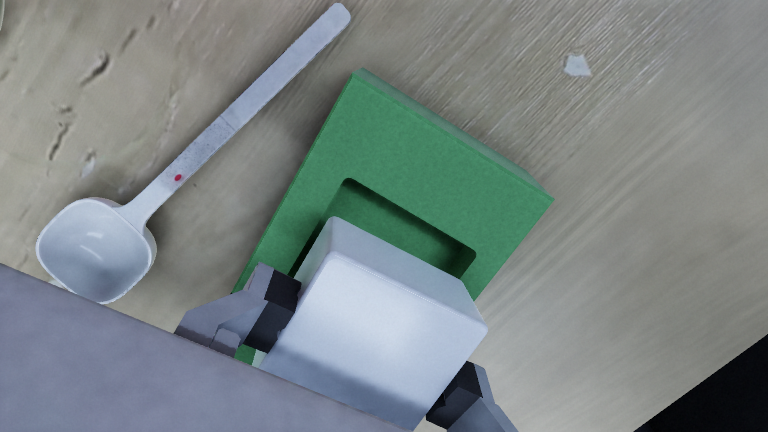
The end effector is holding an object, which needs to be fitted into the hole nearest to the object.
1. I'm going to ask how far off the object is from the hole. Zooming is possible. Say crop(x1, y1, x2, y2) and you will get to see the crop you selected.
crop(170, 80, 510, 420)
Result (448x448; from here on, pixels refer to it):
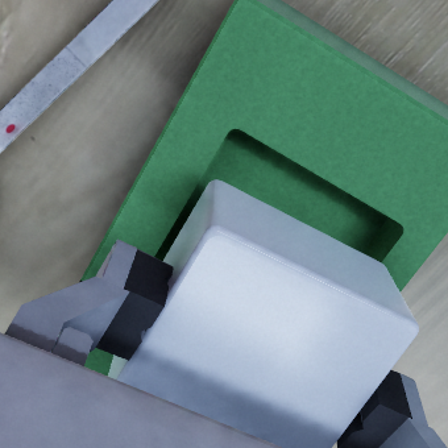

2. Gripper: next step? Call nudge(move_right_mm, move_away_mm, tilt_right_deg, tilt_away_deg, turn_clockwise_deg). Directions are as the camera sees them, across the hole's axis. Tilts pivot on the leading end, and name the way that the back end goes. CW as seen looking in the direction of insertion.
nudge(2.7, -8.8, -8, 1, 0)

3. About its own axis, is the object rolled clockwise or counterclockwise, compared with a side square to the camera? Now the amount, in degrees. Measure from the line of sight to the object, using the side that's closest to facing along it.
35 degrees clockwise
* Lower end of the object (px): (252, 303)
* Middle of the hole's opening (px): (269, 255)
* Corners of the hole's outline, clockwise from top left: (232, 125), (407, 228), (301, 367), (139, 282)
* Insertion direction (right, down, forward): [0.04, -0.35, 0.94]
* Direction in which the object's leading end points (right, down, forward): [-0.10, -0.35, 0.93]
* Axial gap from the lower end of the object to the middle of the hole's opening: 12 mm
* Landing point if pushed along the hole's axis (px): (256, 280)
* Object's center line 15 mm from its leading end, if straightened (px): (247, 335)
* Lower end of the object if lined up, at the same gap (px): (266, 277)
